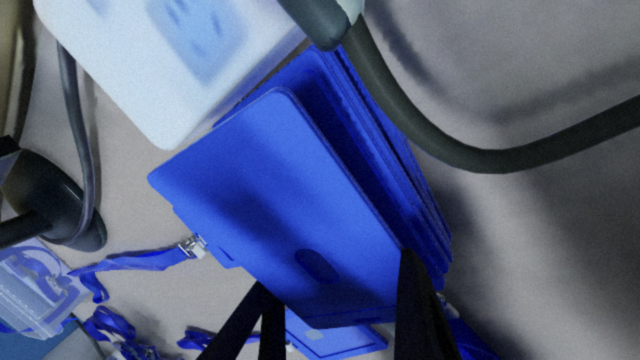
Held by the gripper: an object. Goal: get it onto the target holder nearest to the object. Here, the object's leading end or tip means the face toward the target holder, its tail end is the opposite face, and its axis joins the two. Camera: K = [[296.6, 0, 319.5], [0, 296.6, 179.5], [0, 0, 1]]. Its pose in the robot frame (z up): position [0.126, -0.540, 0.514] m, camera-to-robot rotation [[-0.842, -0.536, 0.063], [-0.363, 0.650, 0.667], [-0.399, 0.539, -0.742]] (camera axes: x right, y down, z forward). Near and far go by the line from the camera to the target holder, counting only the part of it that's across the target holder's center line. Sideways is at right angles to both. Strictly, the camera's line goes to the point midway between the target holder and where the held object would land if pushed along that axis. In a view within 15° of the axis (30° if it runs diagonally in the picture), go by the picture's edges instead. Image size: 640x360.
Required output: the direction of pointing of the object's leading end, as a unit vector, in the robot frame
[0.19, 0.03, -0.98]
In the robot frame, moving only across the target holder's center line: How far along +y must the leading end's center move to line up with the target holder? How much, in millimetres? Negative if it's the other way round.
4
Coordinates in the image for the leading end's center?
(305, 242)
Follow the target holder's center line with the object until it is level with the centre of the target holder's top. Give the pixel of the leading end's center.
(326, 209)
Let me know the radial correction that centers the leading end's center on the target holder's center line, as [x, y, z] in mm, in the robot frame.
[0.8, 4.1, 0.0]
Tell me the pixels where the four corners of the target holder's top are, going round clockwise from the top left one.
(203, 143), (307, 64), (449, 291), (329, 299)
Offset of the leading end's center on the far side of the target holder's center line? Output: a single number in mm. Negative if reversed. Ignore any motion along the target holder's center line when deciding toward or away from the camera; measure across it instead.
-4
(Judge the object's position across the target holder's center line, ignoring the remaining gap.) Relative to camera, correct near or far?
Far
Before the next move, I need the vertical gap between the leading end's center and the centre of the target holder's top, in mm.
21 mm
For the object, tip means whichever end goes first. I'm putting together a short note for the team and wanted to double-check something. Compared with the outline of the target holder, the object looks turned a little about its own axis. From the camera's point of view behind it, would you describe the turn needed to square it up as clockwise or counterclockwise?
Counterclockwise
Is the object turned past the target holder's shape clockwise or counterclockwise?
clockwise
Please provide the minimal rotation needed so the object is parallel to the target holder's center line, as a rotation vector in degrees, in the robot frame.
[-1, 11, 0]
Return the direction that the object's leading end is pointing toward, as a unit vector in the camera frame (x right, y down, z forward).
[0.22, -0.61, 0.76]
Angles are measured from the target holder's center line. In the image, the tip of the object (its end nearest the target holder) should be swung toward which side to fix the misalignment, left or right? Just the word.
right
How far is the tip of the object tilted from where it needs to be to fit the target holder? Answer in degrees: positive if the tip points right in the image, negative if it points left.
-11°
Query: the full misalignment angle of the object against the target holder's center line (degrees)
11 deg
